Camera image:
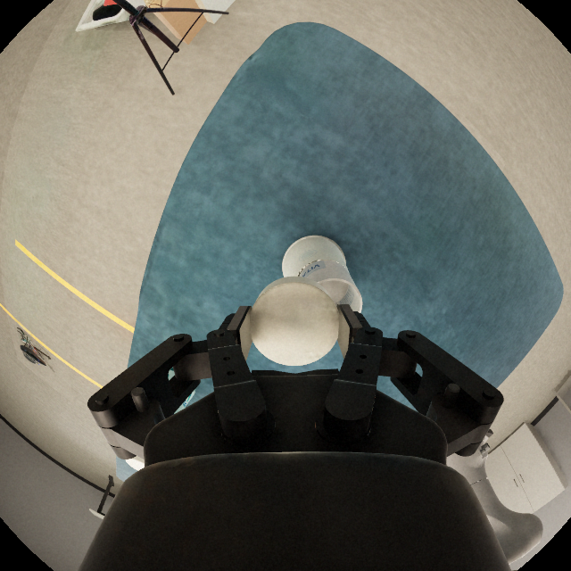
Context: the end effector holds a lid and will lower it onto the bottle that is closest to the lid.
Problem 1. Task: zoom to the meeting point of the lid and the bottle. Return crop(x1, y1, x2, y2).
crop(210, 200, 420, 410)
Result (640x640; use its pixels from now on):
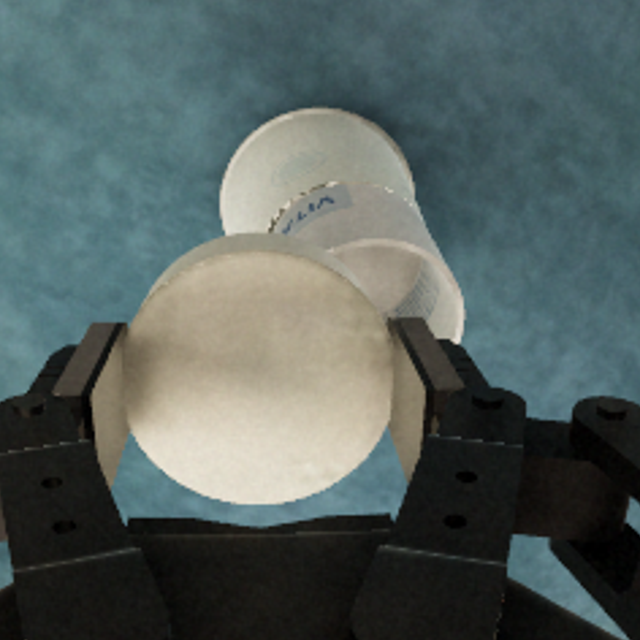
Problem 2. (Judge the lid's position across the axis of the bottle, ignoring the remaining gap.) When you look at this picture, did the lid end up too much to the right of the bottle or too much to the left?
left
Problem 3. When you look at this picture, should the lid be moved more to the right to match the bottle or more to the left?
right
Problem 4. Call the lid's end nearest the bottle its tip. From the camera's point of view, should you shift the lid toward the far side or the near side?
The far side
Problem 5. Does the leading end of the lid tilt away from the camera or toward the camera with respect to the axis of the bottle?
Away
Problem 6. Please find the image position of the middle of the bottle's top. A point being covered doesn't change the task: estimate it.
(371, 327)
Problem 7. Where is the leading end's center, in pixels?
(257, 351)
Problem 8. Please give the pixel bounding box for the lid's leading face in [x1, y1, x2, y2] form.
[134, 231, 379, 458]
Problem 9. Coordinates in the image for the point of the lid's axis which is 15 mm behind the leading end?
(258, 380)
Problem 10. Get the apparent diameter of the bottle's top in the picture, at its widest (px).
192 px
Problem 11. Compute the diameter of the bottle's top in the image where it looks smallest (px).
164 px
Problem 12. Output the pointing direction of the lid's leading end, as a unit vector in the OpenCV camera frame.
[0.03, -0.27, 0.96]
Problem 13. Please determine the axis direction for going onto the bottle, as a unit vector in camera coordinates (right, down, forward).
[0.01, -0.41, 0.91]
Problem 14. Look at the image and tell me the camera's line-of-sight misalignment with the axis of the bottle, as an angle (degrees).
31 degrees
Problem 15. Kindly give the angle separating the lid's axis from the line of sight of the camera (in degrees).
22 degrees
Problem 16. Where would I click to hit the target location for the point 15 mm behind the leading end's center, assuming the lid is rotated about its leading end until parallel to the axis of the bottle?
(259, 390)
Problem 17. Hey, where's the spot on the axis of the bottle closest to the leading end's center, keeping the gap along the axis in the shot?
(388, 381)
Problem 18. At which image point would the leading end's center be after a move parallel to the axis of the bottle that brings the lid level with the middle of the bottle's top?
(255, 299)
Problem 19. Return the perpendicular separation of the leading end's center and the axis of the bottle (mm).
30.4 mm
